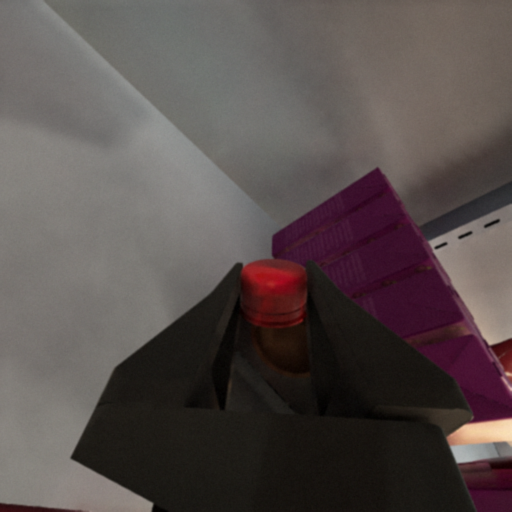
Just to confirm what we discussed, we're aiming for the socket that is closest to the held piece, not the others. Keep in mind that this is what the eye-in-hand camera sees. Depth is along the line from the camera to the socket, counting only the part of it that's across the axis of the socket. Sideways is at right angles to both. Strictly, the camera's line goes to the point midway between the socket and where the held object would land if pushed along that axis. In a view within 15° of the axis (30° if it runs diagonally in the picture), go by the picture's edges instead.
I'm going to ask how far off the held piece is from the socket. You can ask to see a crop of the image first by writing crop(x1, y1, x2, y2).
crop(160, 210, 410, 460)
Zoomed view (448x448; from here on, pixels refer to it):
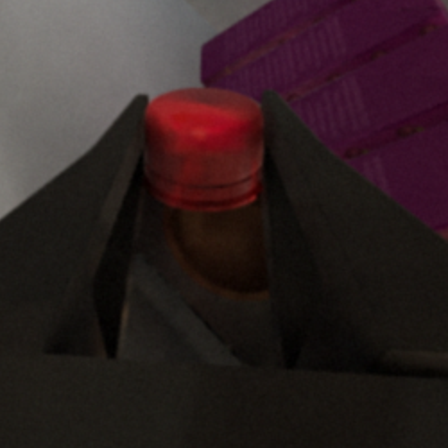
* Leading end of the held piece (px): (203, 177)
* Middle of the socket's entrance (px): (236, 224)
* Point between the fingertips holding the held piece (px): (203, 108)
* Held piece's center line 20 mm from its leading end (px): (204, 107)
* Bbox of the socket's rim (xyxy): [170, 169, 300, 292]
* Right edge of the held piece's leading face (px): (265, 188)
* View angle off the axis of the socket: 34°
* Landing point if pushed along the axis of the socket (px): (189, 211)
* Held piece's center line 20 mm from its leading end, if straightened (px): (222, 129)
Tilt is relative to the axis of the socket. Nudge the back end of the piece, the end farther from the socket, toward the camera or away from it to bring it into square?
Toward the camera
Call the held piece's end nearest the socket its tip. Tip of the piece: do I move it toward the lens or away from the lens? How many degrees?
Away from the lens, 20°
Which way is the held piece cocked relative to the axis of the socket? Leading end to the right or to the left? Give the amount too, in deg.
Right, 20°
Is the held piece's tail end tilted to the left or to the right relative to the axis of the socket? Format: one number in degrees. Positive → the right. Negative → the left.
-20
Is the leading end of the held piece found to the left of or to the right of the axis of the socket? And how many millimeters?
Left, 14 mm
